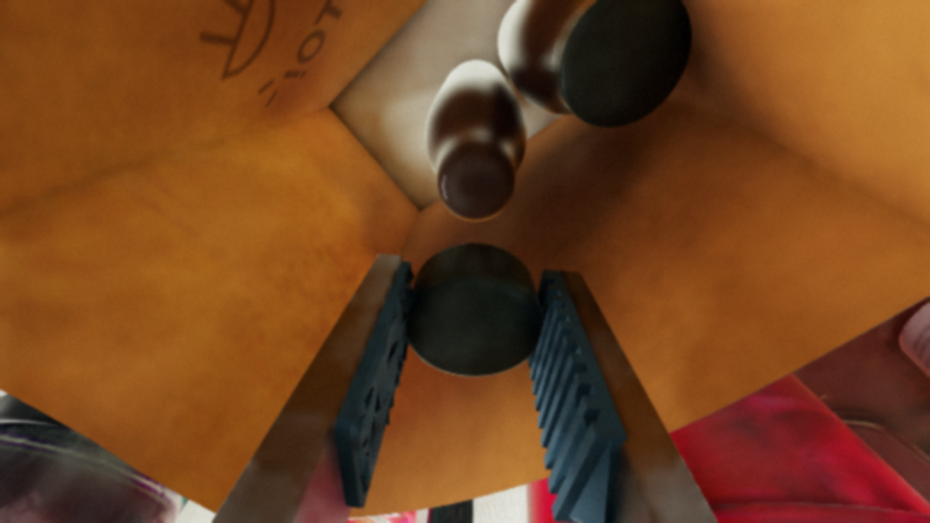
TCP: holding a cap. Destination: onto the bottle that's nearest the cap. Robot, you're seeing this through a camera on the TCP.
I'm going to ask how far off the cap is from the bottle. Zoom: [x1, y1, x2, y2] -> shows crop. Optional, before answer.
[330, 80, 640, 390]
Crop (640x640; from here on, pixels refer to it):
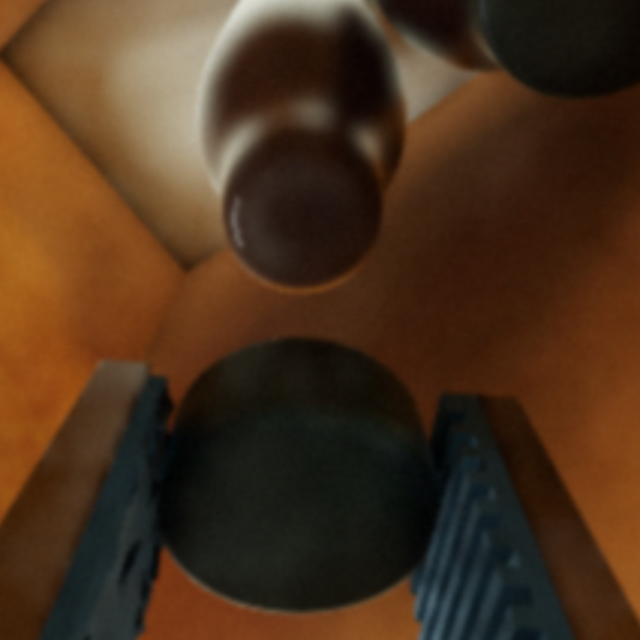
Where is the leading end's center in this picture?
[297, 440]
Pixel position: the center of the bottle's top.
[301, 229]
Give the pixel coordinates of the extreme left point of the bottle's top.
[233, 228]
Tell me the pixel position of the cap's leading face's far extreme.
[296, 526]
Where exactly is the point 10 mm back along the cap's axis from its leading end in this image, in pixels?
[298, 496]
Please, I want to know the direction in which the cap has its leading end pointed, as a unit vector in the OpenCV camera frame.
[0.01, -0.57, 0.82]
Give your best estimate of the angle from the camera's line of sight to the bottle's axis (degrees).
23
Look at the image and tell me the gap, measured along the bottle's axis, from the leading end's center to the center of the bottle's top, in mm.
33.9
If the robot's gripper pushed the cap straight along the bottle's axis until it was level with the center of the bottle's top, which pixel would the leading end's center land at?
[299, 306]
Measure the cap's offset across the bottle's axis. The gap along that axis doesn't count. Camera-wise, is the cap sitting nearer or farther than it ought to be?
farther
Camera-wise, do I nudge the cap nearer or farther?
nearer
